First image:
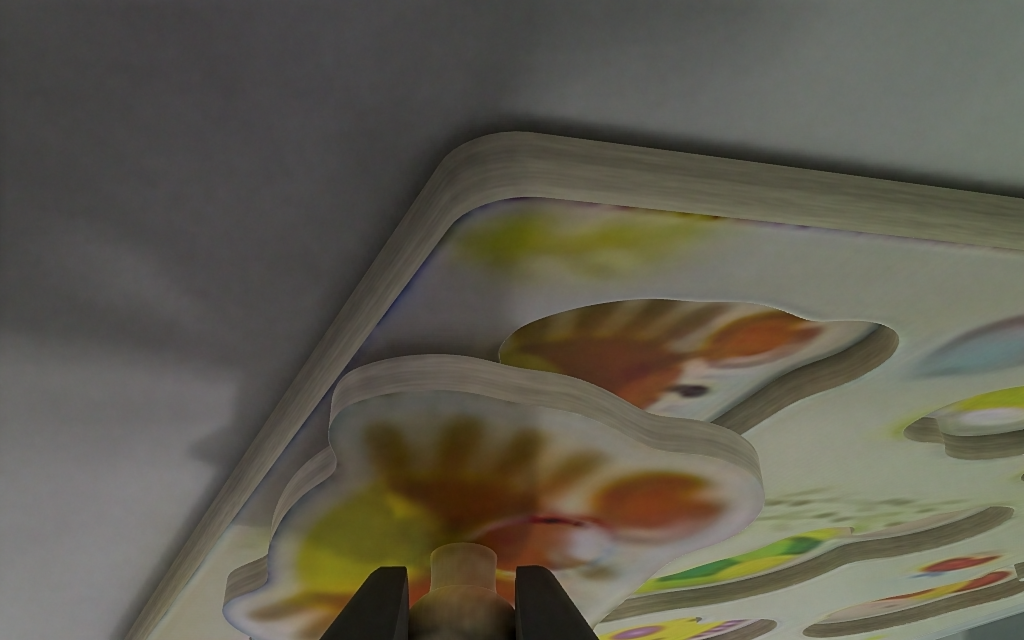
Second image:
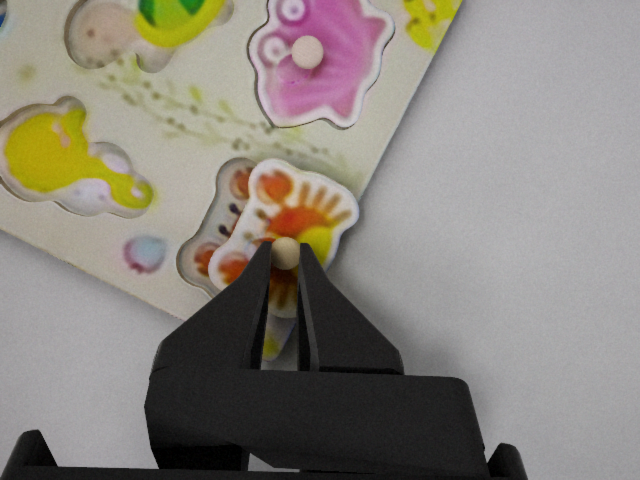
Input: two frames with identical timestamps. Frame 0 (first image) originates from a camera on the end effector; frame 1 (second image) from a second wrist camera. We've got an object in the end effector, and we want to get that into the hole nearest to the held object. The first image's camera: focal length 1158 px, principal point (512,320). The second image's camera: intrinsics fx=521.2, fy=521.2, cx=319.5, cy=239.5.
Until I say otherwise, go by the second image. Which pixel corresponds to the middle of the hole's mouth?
(245,236)
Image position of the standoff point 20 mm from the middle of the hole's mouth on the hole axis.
(234,238)
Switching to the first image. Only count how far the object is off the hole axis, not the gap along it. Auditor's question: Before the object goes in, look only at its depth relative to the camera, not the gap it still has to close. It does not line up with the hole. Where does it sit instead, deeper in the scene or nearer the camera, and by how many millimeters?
Nearer the camera, 1.2 mm
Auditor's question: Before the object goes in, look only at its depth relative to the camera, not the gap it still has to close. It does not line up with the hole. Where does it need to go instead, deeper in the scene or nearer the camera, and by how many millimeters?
Deeper in the scene, 1.2 mm
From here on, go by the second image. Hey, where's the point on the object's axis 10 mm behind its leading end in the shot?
(282,247)
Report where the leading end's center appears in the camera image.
(282,239)
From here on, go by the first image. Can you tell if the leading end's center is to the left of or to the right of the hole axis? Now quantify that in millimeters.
16.1 mm left
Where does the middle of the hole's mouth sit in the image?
(611,427)
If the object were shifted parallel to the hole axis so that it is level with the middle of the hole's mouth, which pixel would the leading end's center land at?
(465,446)
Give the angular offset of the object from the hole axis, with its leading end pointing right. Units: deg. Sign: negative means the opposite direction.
+7
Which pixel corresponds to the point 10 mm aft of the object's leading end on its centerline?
(475,622)
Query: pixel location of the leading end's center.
(476,533)
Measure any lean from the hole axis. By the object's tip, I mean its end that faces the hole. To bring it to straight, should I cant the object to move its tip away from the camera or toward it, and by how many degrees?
Tip toward the camera, 14°
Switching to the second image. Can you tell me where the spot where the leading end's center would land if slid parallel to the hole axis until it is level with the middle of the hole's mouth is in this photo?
(285,237)
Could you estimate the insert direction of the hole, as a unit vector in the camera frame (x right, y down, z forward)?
[0.05, -0.05, 1.00]
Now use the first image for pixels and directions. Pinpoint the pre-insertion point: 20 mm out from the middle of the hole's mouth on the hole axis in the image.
(645,609)
